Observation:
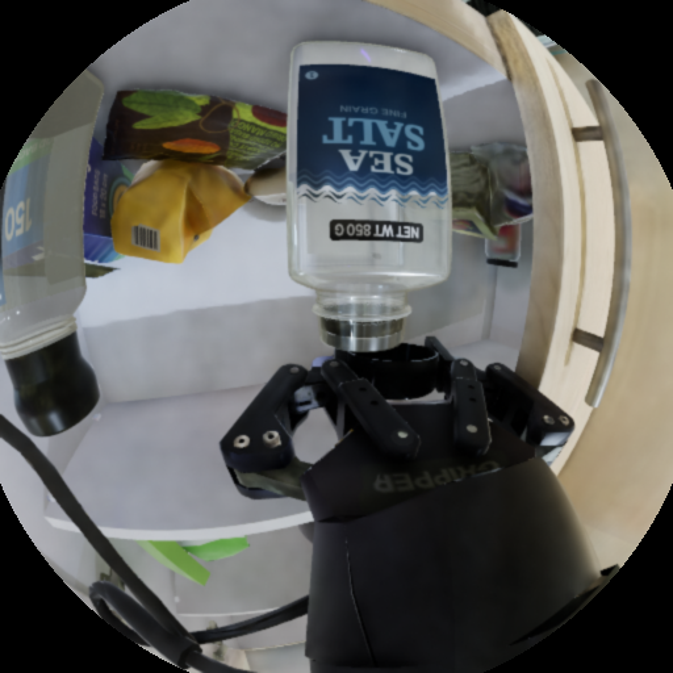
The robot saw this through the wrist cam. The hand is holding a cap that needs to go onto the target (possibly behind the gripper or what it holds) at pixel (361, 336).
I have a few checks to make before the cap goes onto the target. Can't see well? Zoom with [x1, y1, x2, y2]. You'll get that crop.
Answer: [210, 160, 490, 440]
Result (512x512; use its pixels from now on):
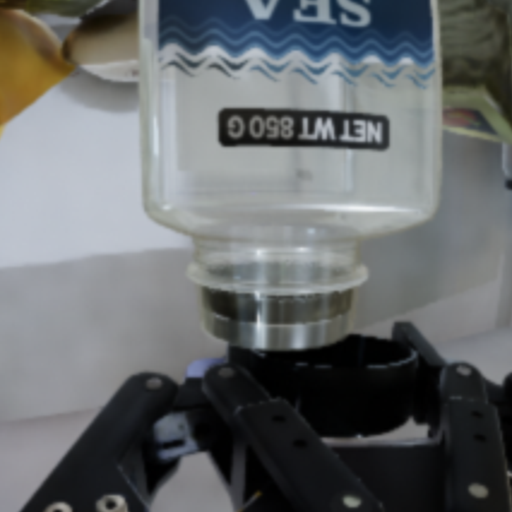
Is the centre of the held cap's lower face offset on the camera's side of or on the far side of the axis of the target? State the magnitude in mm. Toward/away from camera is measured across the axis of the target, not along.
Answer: Unclear from this view: probably between 3 mm to the camera's side and 7 mm to the far side. I'd look again from closer, or from another side.
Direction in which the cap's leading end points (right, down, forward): [0.01, -0.99, -0.16]
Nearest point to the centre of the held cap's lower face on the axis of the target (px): (276, 343)
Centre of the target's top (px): (276, 321)
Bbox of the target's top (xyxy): [199, 300, 353, 351]
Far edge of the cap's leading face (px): (329, 331)
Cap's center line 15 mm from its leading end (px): (330, 391)
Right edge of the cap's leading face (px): (416, 349)
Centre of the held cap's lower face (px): (332, 346)
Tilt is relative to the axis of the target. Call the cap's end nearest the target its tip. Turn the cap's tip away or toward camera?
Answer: toward
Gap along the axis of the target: 7 mm
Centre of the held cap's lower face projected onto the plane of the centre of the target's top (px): (334, 325)
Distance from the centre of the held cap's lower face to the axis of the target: 18 mm
